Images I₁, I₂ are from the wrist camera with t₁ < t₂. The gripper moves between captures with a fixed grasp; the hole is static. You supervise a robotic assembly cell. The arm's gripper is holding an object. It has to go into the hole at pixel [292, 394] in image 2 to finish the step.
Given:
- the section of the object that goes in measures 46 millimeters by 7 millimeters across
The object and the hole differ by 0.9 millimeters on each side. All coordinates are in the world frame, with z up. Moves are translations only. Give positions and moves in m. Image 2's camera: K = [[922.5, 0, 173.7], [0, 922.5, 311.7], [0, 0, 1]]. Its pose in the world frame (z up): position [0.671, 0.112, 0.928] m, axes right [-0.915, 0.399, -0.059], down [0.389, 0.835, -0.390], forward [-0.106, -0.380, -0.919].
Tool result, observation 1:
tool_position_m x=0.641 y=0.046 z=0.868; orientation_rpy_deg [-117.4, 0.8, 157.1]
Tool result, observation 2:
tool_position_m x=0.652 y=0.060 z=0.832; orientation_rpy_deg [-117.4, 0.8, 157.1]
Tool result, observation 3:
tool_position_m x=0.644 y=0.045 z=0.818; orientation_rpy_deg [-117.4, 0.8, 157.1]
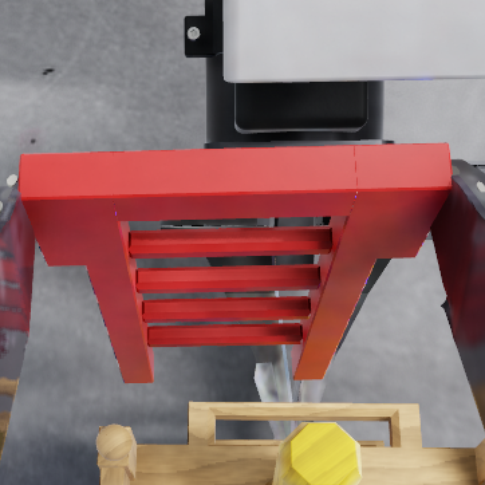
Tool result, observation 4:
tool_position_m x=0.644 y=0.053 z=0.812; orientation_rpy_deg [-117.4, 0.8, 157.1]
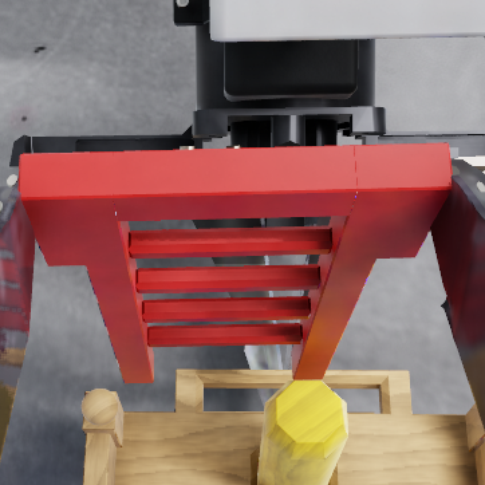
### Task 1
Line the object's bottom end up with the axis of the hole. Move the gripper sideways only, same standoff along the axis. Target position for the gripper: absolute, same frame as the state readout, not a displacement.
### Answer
x=0.626 y=0.057 z=0.812

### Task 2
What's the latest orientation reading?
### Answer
[-117.4, 0.8, 157.1]

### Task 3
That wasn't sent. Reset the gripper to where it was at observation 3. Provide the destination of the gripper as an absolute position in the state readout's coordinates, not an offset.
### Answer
x=0.644 y=0.045 z=0.818
